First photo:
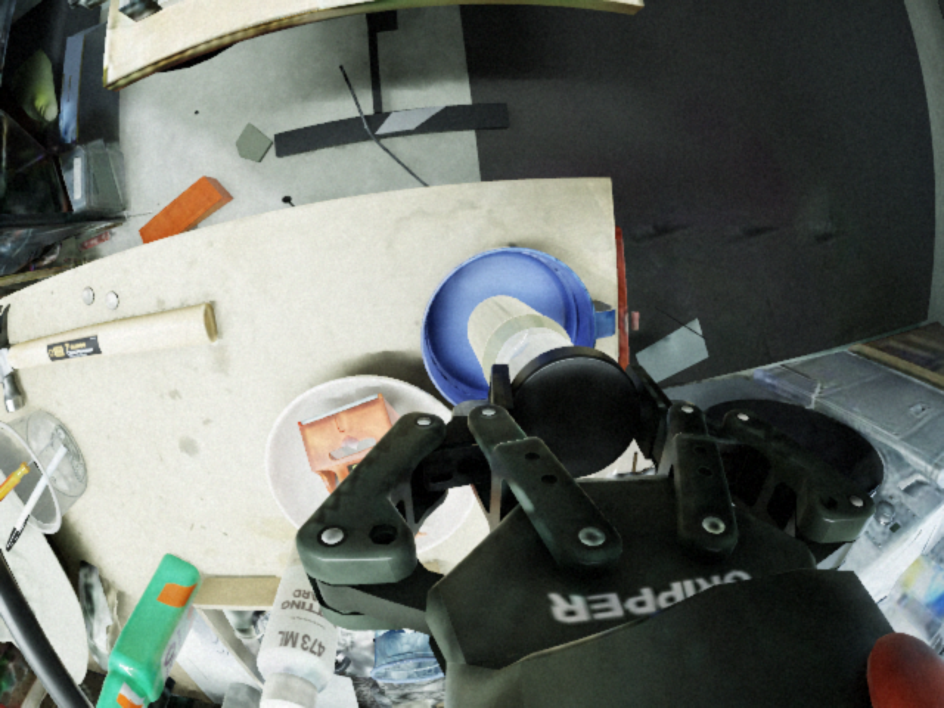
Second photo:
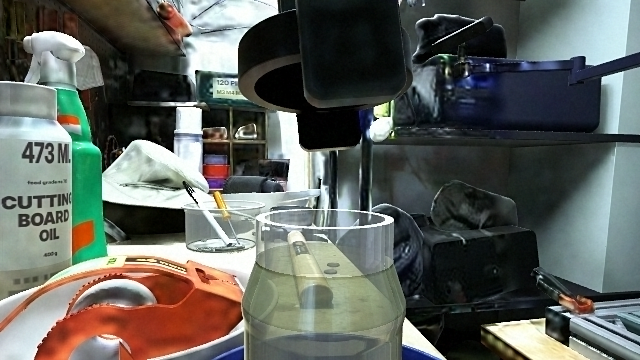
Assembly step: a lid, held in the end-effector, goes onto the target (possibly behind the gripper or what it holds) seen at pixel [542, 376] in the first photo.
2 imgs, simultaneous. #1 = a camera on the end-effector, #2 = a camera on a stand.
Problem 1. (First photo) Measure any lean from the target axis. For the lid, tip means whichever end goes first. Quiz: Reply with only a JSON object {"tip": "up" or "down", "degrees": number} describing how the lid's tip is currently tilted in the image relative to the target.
{"tip": "up", "degrees": 1.9}
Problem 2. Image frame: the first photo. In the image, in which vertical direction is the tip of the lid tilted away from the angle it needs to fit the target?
Up
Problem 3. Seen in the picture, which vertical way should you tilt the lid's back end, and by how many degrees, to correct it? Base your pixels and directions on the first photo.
Up, 1.9°
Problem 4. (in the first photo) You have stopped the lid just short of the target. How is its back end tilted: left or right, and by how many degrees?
Left, 9.4°
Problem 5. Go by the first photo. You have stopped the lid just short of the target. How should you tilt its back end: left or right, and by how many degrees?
Right, 9.4°
